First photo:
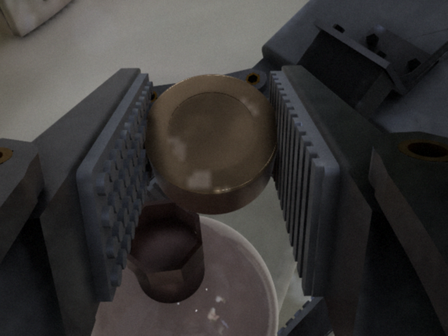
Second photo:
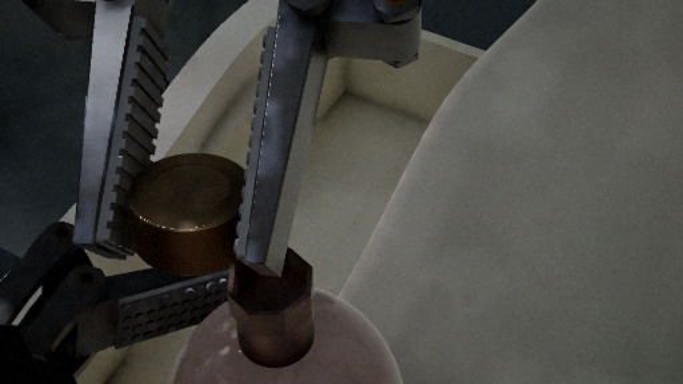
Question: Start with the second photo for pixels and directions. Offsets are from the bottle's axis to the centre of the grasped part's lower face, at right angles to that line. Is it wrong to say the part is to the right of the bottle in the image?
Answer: Yes

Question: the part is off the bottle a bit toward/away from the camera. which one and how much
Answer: toward, 1.8 mm

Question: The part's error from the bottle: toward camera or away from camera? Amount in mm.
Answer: Toward camera, 1.8 mm.

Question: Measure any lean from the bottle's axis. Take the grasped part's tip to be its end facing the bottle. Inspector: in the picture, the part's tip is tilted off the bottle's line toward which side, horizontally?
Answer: Left

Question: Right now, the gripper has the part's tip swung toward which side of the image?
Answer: Left

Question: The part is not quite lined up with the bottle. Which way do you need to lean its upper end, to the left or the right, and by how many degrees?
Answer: To the left, 3°

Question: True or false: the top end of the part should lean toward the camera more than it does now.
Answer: True
